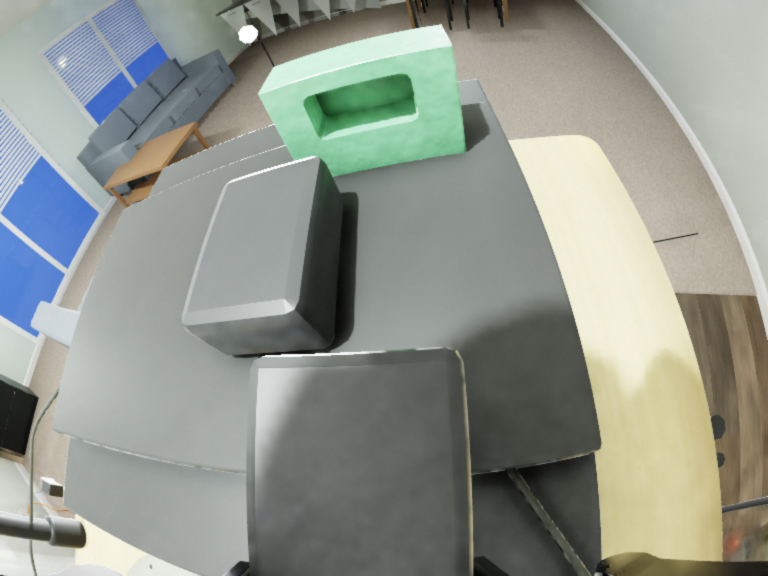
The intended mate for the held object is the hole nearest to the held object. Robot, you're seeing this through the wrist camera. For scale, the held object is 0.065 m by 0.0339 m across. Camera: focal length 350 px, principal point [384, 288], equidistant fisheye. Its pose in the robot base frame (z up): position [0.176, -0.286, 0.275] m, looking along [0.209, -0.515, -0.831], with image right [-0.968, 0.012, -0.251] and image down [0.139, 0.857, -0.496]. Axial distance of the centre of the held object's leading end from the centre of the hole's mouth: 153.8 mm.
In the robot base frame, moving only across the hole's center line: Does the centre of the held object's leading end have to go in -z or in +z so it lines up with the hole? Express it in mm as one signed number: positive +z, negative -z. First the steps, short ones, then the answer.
Move right ≈ -3.8 mm, along [-0.94, 0.00, -0.33]
Move away from the camera ≈ -0.3 mm, along [0.33, 0.00, -0.94]
z: -3.8 × -0.33 + -0.3 × -0.94 = 1.5 mm
Answer: 1.5
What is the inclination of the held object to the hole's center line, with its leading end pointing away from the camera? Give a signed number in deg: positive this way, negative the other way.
-6
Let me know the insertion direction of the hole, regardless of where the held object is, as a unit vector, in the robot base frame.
[0.00, -1.00, 0.00]
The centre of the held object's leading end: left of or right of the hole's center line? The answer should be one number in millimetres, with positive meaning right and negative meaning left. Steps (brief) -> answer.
Leading end at [359, 361], hole at [361, 107]
Gap along the axis ≈ 153.8 mm
Pushed straight in, it lands at [367, 108]
Its miss has a component of 6.3 px right
Scale that way ≈ 1.66 px/mm
Offset = 6.3 / 1.66 = 3.8 mm
Answer: 3.8
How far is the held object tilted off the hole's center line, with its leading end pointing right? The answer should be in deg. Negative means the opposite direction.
-1
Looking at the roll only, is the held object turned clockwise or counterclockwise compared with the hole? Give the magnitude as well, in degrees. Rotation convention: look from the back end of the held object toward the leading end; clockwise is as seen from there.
clockwise, 6°
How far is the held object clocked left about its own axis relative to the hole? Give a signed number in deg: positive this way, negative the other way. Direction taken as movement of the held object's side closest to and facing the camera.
-6
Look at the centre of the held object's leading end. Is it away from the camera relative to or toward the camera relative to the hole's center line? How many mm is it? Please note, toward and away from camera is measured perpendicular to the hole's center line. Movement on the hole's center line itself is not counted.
away, 0.3 mm
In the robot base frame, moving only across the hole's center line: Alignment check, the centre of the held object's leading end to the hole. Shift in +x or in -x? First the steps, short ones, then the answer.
Move right ≈ -3.8 mm, along [-0.94, 0.00, -0.33]
Move away from the camera ≈ -0.3 mm, along [0.33, 0.00, -0.94]
x: -3.8 × -0.94 + -0.3 × 0.33 = 3.5 mm
Answer: +x
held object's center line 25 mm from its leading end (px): [359, 437]
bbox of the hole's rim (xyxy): [300, 71, 420, 141]
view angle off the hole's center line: 30°
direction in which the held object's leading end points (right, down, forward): [-0.03, -0.91, 0.41]
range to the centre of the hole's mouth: 22.0 cm
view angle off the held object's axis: 77°
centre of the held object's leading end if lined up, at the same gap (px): [347, 360]
